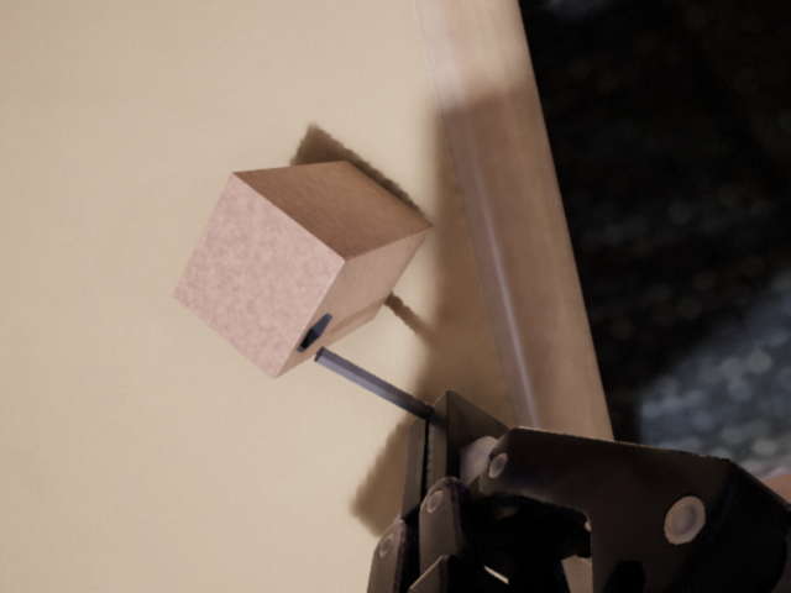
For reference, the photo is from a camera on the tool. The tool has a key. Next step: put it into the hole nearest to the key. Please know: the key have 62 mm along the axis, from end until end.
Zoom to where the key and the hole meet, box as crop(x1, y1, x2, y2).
crop(230, 280, 400, 450)
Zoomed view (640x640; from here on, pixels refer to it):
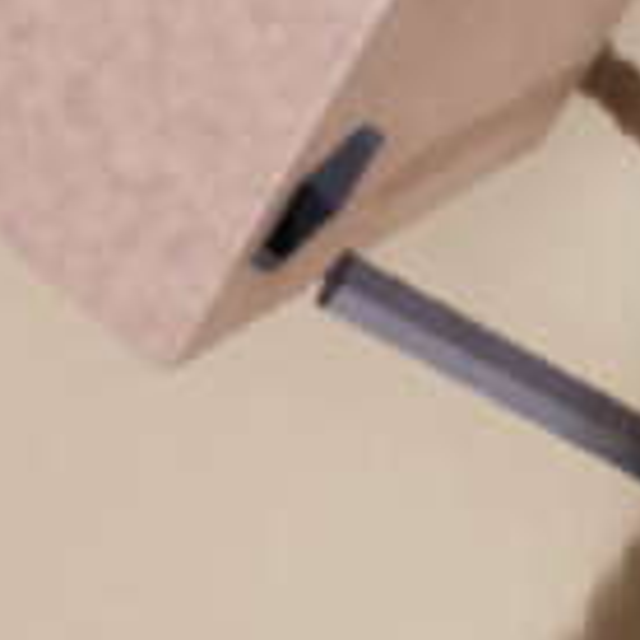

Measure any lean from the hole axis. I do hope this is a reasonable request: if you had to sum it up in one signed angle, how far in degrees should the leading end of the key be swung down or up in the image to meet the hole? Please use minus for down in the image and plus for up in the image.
+10°

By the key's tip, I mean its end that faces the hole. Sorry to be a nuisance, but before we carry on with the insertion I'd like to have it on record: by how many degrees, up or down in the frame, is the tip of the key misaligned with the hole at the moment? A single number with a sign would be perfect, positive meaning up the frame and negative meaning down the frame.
-10°

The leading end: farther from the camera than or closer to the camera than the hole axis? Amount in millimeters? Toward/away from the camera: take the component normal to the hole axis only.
1.6 mm farther

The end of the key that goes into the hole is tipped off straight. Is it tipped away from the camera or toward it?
toward

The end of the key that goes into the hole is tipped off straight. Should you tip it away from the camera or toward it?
away

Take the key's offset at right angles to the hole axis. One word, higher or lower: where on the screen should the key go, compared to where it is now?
higher

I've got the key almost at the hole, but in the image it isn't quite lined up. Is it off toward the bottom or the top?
bottom
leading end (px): (334, 278)
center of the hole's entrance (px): (318, 199)
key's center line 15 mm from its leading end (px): (530, 386)
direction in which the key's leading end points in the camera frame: [-0.80, -0.49, -0.34]
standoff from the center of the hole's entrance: 3.6 mm
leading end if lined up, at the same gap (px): (362, 235)
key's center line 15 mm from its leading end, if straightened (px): (519, 430)
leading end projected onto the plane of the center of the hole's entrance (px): (290, 243)
